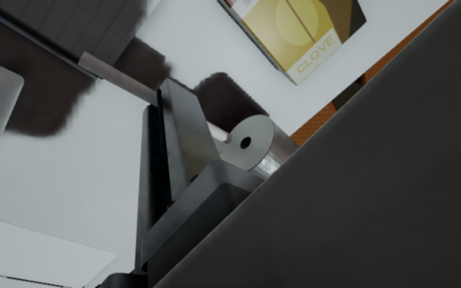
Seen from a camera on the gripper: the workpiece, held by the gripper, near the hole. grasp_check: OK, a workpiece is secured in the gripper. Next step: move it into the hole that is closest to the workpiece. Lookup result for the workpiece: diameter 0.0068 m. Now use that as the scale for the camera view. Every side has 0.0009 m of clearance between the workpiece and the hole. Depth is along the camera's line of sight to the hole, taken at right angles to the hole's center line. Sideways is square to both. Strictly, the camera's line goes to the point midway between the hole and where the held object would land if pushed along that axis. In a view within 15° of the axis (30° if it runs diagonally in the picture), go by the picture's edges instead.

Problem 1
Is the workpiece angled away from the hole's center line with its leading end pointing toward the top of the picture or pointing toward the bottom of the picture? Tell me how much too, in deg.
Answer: Up, 6.5°
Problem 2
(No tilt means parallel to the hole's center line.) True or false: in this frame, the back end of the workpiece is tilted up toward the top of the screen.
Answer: False
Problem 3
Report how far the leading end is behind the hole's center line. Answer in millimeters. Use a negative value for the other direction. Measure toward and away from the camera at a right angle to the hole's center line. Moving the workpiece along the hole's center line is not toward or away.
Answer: 9.3
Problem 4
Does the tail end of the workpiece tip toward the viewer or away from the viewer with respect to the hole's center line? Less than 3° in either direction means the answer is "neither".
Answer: neither
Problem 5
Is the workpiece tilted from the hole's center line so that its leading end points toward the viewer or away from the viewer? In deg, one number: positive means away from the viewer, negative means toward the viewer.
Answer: -0.8
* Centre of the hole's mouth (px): (245, 142)
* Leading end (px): (229, 139)
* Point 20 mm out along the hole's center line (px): (223, 125)
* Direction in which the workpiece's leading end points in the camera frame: [0.73, 0.39, 0.55]
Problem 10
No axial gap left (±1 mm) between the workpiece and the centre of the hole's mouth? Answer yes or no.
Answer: No
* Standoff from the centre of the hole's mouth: 5.0 mm
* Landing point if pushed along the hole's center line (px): (234, 143)
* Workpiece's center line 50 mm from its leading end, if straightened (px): (165, 92)
